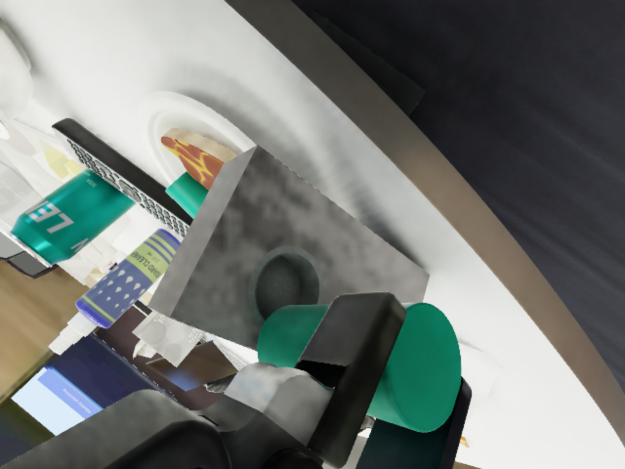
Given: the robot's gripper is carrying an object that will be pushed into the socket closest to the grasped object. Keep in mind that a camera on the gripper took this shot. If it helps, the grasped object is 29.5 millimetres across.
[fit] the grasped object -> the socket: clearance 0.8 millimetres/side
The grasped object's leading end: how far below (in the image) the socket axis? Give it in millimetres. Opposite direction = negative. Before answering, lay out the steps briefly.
Leading end at [291, 345], socket at [289, 290]
Gap along the axis ≈ 9.7 mm
Pushed straight in, it lands at [278, 340]
Its miss has a component of 50.9 px toward the bottom of the picture
Scale that way ≈ 2.55 px/mm
Offset = 50.9 / 2.55 = 20.0 mm
Answer: 20.0

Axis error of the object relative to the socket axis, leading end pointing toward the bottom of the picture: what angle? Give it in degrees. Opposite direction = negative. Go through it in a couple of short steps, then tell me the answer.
Leading end at [291, 345]
50 mm back along its center line: [396, 360]
If it were straight, that would be at [396, 383]
The difference has a component of 22.6 px toward the top of the picture
At about 4.01 px/mm, that's 22.6 / 4.01 = 5.6 mm
Its rear end leans asin(5.6 / 50) = 6° that way, so its leading end points toward the bottom of the picture
Answer: 6
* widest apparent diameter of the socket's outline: 77 px
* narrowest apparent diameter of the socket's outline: 64 px
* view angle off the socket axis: 33 degrees
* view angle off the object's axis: 34 degrees
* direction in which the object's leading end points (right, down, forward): [-0.60, 0.17, 0.78]
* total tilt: 7 degrees
